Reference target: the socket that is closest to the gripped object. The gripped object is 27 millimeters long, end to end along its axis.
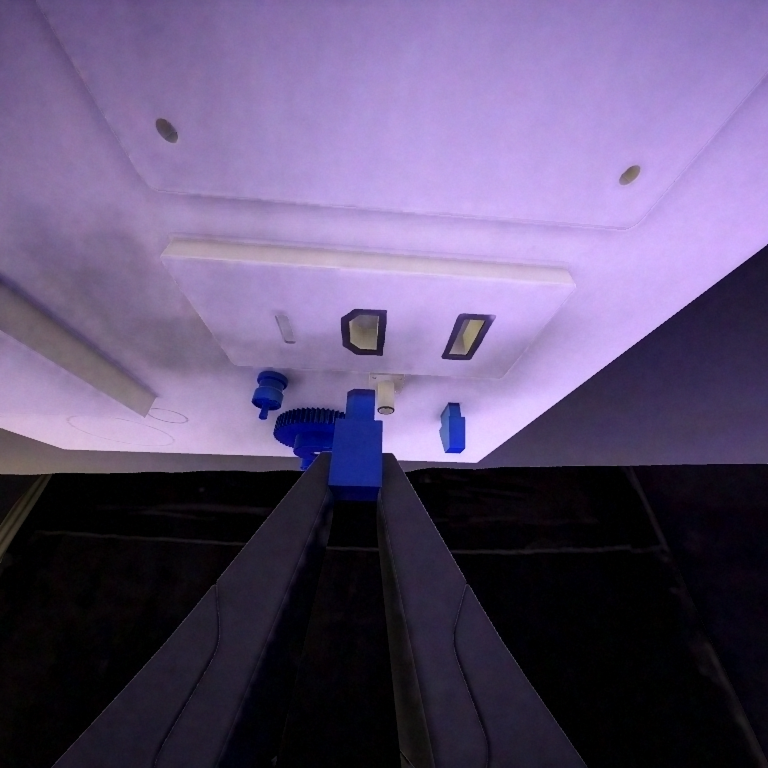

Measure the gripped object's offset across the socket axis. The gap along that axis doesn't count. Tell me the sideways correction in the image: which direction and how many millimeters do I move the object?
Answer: Left, 1 mm

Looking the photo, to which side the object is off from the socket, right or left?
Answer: Right

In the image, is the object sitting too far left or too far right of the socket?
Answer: Right

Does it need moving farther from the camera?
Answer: No.

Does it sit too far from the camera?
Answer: Yes.
